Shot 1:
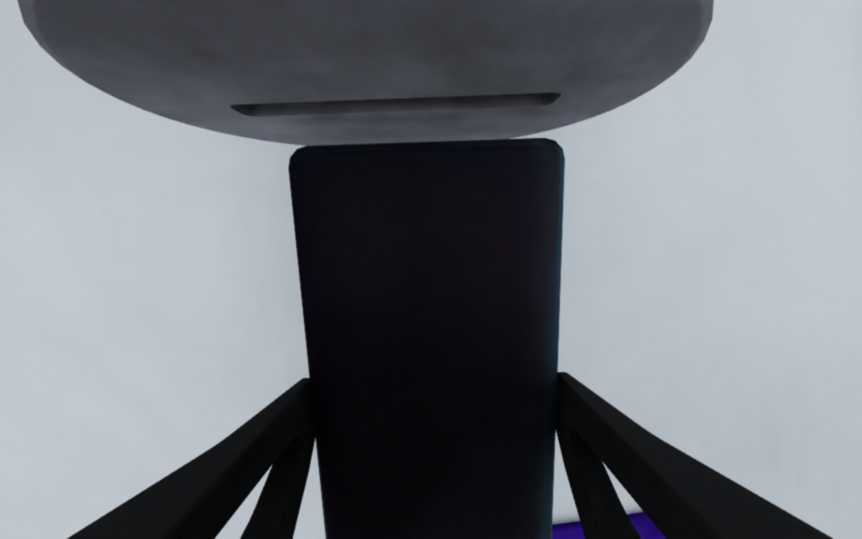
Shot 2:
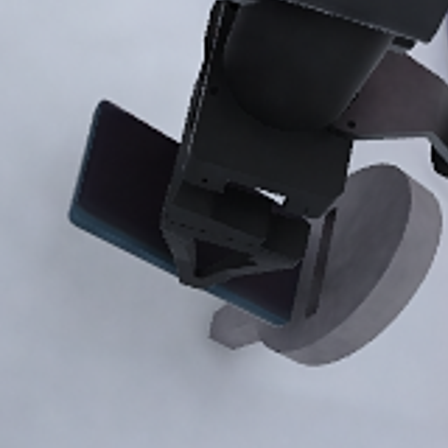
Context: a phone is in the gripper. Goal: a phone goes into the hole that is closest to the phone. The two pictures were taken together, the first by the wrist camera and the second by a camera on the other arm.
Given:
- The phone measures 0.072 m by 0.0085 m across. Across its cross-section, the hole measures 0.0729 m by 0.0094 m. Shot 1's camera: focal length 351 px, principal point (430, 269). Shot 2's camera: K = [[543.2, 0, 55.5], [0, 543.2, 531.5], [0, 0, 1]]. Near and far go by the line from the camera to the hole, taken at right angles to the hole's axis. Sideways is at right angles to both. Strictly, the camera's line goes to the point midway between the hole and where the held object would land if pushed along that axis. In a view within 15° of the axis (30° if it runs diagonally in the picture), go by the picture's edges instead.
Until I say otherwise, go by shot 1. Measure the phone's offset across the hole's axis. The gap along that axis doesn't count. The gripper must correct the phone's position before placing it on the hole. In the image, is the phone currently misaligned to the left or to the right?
To the right
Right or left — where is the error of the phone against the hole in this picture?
Right
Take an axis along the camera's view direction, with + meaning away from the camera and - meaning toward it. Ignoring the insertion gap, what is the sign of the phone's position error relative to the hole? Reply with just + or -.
+
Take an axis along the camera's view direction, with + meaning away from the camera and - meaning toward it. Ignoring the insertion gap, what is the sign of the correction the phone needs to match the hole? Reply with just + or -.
-
